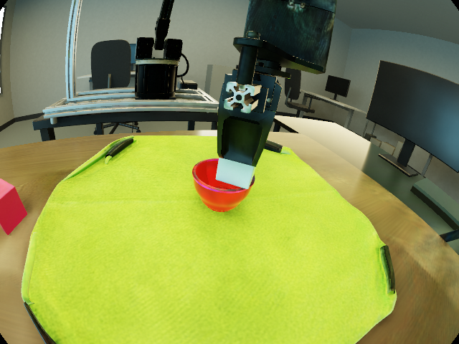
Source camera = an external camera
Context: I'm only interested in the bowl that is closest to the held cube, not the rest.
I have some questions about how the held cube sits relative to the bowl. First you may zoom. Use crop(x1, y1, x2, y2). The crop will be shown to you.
crop(160, 130, 300, 270)
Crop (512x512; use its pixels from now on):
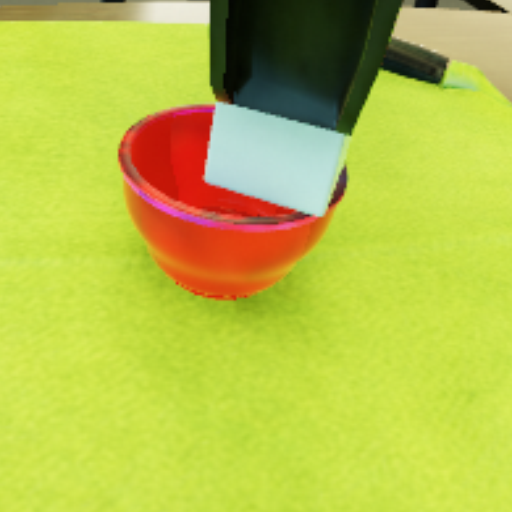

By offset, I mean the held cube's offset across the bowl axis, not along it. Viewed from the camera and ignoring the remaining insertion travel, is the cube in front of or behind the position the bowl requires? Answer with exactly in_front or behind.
in_front

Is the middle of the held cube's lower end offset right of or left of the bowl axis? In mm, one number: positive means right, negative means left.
9.1

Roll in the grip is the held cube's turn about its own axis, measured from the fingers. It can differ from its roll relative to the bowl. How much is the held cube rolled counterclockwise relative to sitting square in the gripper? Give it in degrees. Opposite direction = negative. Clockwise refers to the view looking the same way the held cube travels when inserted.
-0.9

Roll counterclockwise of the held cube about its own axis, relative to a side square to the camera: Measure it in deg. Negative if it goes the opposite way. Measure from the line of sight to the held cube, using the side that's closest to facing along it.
-8.2
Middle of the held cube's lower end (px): (278, 171)
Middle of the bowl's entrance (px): (234, 155)
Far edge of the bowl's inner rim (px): (244, 110)
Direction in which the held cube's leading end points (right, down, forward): [-0.17, 0.85, 0.50]
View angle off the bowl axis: 60.1°
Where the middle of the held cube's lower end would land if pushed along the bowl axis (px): (277, 176)
